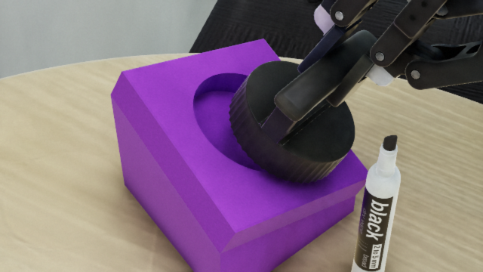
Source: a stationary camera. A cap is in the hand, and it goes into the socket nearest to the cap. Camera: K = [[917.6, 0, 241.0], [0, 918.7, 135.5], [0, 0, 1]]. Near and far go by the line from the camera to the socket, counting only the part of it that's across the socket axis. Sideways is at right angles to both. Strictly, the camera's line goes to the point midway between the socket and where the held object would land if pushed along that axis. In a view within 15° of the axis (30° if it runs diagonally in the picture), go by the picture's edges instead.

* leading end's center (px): (283, 131)
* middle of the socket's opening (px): (252, 120)
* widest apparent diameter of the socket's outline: 127 px
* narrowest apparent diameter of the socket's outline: 83 px
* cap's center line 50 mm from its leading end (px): (329, 76)
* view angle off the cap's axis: 48°
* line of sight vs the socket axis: 49°
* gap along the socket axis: 5 mm
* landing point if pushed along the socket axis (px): (279, 136)
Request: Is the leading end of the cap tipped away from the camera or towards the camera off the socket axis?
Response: away
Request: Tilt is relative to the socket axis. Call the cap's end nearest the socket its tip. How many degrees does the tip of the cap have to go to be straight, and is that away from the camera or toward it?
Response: 2°, toward the camera
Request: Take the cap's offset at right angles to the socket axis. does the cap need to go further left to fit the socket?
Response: yes
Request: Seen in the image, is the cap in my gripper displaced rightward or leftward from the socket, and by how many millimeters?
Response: Rightward, 18 mm
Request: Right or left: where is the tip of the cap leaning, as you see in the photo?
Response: left
